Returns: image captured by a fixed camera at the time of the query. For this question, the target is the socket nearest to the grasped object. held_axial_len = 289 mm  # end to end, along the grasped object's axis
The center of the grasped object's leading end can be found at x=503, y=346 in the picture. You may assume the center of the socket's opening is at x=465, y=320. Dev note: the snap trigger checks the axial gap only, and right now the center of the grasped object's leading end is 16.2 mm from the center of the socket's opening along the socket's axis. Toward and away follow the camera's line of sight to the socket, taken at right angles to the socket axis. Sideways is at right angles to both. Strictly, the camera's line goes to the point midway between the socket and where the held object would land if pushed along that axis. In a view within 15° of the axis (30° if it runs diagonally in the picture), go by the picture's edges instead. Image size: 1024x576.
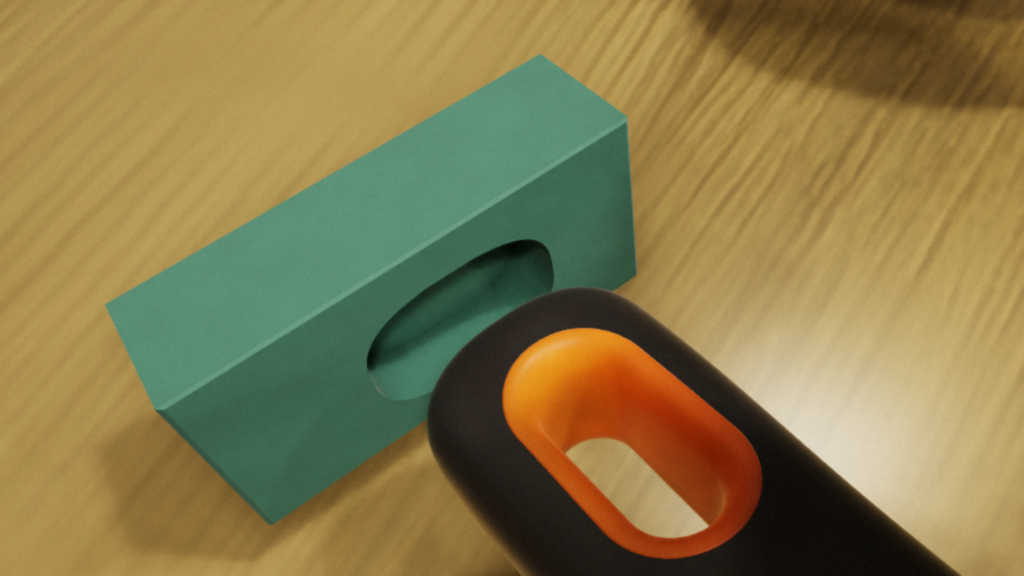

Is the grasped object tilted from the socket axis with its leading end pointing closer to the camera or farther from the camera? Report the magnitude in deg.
Farther, 0.7°

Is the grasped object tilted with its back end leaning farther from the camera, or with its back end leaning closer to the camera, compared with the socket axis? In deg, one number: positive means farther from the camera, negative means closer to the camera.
-0.7

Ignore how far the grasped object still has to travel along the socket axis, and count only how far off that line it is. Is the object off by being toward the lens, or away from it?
Toward the lens, 11.1 mm.

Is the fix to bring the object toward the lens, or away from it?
Away from the lens, 11.1 mm.
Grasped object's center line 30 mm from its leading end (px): x=634, y=486
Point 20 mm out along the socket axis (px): x=532, y=396
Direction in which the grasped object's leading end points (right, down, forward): [-0.58, -0.57, 0.59]
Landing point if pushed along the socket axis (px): x=447, y=283
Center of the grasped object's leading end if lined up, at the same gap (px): x=518, y=381
